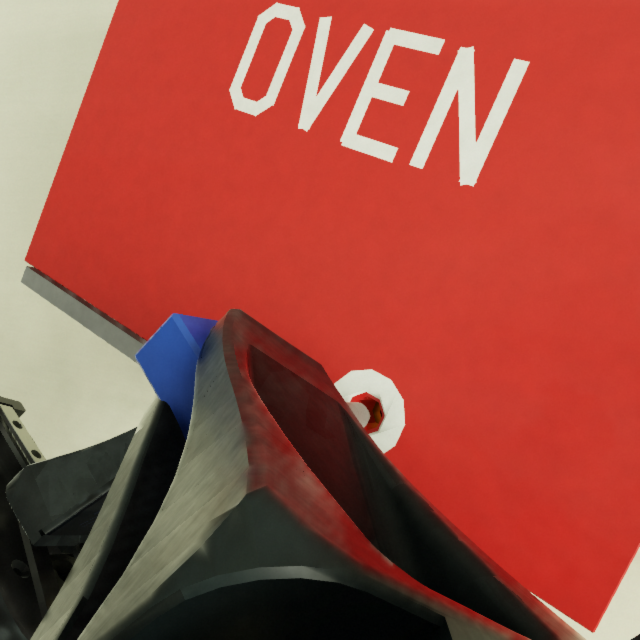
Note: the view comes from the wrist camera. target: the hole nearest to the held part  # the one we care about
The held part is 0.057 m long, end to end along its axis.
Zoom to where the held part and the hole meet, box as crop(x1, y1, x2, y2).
crop(320, 360, 420, 460)
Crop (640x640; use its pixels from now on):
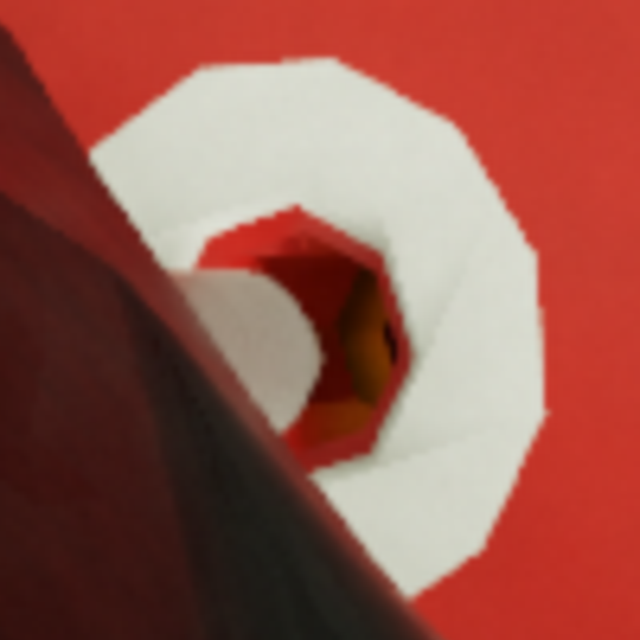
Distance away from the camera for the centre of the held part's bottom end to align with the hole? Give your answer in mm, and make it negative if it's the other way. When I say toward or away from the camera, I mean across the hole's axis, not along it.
+2
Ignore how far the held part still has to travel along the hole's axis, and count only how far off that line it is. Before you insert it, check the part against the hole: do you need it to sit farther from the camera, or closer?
Farther
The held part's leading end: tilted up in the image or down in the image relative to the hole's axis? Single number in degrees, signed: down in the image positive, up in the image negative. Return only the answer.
+1
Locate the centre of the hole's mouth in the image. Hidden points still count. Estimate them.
x=280, y=343
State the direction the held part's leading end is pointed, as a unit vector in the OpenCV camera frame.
[0.48, 0.11, 0.87]
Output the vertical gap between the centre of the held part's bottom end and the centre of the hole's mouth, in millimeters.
2 mm
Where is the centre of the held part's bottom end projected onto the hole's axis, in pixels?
x=254, y=345
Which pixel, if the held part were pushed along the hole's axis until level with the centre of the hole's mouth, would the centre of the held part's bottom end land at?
x=321, y=353
